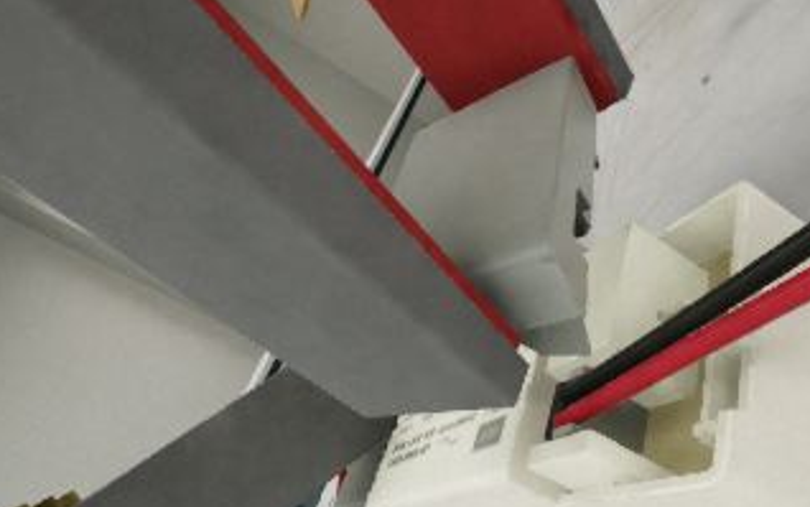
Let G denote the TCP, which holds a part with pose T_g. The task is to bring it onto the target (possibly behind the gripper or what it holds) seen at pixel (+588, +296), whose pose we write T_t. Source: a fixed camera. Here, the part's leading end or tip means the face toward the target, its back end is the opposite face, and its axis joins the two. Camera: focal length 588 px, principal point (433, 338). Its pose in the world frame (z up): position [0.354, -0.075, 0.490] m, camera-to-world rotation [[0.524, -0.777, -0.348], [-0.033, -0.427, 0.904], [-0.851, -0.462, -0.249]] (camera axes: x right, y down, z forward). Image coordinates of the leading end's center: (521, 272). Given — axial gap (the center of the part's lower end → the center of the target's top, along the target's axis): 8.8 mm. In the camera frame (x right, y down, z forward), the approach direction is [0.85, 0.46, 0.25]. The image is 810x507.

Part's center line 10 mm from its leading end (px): (485, 219)
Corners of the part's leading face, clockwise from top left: (474, 216), (602, 166), (594, 358), (430, 393)
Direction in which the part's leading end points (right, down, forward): [0.55, 0.61, 0.57]
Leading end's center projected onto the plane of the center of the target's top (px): (573, 303)
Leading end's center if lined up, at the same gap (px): (535, 264)
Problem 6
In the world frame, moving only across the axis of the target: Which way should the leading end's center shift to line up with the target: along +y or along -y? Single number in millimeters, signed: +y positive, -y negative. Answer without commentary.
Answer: -2.4
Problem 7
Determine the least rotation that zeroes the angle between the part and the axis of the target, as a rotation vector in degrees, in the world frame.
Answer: [-14, -23, 0]
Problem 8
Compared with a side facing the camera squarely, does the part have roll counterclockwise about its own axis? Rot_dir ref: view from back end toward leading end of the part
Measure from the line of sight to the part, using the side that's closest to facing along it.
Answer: No
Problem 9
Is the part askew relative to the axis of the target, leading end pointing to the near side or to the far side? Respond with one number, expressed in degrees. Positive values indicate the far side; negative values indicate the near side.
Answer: 19
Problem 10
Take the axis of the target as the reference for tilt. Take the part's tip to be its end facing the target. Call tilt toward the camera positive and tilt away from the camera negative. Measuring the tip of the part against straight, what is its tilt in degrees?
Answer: -19°
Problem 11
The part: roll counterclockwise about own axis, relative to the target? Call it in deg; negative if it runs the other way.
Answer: 11
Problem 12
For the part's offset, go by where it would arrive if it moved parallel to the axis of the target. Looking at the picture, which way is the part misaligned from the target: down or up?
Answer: Down
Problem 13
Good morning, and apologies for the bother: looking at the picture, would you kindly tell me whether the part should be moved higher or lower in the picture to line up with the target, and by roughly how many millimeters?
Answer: Higher, by 1.9 mm
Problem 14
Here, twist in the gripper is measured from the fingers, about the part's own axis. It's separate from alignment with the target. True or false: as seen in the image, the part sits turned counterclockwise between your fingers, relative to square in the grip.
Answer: True
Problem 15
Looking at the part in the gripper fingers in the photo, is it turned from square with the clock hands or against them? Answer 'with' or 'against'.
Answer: against
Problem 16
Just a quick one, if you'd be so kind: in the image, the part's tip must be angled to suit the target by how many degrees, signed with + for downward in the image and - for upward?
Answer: -20°
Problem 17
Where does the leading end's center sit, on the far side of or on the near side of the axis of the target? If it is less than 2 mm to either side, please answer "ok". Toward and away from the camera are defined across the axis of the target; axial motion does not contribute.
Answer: Far side
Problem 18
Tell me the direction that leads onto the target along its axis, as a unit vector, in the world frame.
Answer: [0.00, 0.00, -1.00]
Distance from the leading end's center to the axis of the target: 3.4 mm
